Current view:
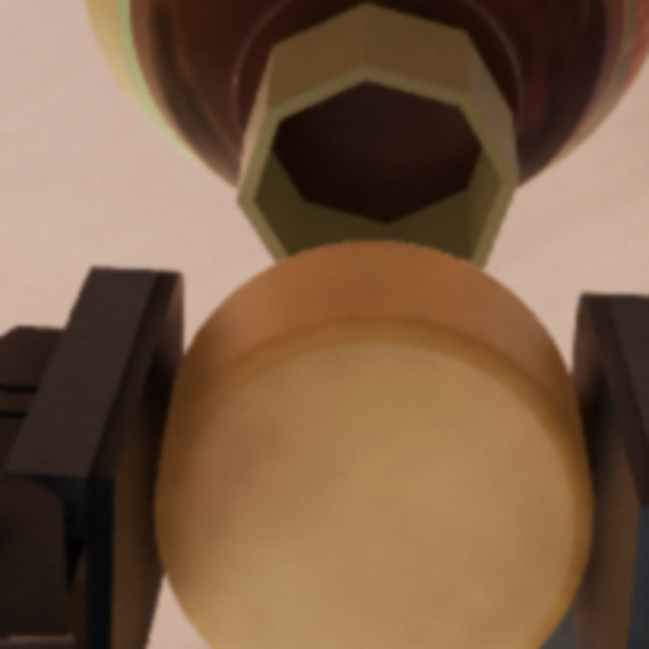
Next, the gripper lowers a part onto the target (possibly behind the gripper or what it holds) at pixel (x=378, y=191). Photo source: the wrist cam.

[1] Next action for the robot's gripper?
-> Tilt the part's rear end 12 degrees further from the camera, pivoting on its leading end. Then slide it straight on.
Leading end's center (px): [373, 427]
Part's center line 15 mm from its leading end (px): [371, 521]
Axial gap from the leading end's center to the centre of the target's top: 35 mm
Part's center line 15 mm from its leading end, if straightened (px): [372, 559]
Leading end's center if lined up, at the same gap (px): [377, 426]
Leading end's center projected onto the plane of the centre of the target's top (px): [374, 192]
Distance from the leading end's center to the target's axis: 0 mm
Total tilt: 12 degrees
